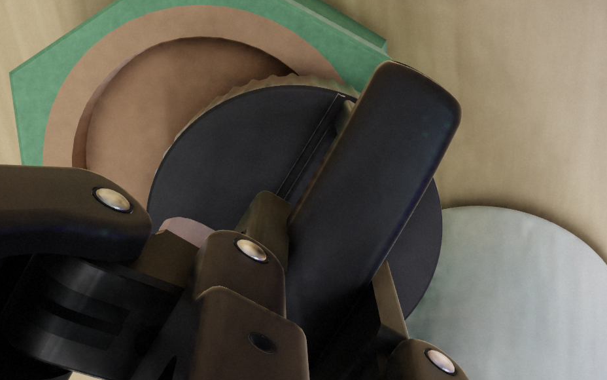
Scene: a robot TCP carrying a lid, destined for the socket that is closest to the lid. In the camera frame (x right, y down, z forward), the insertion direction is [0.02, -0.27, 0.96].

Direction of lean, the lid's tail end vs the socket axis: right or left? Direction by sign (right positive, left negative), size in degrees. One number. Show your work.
Leading end at (294, 207)
50 mm back along its center line: (291, 285)
If it were straight, that would be at (288, 284)
The difference has a component of 2.8 px right
At about 5.23 px/mm, that's 2.8 / 5.23 = 0.5 mm
Its tail end leans asin(0.5 / 50) = 1° that way, so its leading end points left
Answer: +1
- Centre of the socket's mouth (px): (206, 174)
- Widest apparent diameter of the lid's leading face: 267 px
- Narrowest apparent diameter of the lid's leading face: 254 px
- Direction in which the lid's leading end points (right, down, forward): [0.01, -0.28, 0.96]
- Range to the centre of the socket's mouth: 19.4 cm
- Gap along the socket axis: 4.6 mm
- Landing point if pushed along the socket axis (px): (295, 202)
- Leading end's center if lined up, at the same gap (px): (204, 179)
